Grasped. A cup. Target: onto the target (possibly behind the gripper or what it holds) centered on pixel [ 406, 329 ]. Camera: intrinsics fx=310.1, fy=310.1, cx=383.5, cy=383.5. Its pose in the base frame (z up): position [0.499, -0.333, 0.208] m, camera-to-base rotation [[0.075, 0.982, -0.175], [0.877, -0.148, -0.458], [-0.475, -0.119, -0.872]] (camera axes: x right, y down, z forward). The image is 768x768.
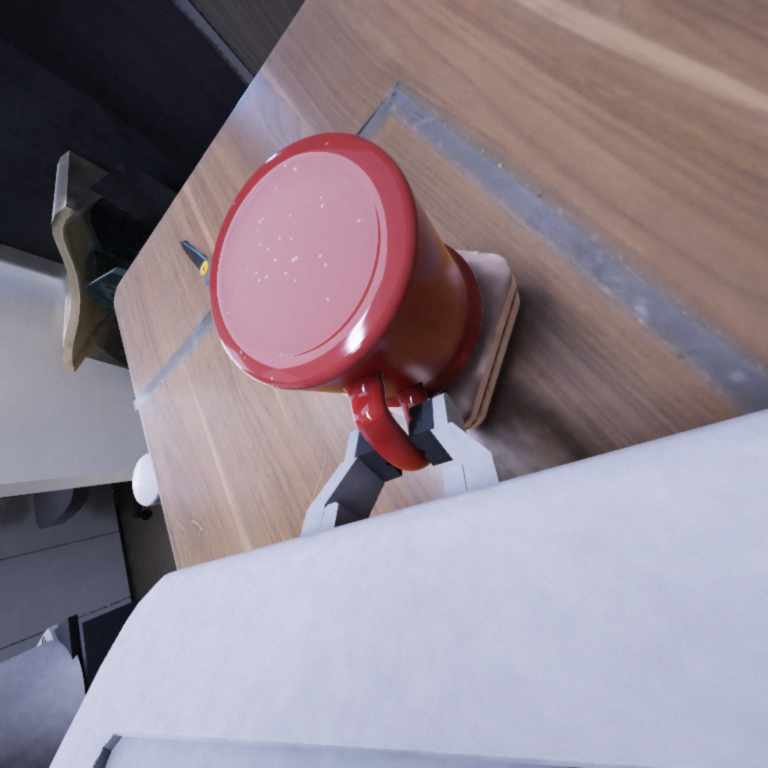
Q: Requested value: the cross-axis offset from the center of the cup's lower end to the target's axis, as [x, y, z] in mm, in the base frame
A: [-0.1, 0.3, 0.0]
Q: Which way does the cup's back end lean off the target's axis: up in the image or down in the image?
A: Down
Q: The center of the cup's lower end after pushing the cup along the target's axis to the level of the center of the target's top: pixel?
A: [405, 329]
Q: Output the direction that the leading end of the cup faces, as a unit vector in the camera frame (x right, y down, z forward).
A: [0.43, 0.06, 0.90]
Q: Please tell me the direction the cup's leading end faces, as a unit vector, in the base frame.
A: [-0.06, -0.04, -1.00]
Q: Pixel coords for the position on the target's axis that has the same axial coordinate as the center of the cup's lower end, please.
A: [394, 321]
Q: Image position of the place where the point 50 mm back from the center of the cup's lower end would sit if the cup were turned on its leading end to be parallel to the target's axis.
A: [338, 285]
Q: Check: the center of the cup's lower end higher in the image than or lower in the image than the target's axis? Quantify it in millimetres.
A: Lower, 0.1 mm
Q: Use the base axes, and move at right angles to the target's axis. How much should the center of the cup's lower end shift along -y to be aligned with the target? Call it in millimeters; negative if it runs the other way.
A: -0.3
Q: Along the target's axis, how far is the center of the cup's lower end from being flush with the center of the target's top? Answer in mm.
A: 15.3 mm
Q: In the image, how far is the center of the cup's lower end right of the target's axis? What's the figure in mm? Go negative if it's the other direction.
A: -0.3
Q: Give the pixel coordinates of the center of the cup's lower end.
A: [393, 321]
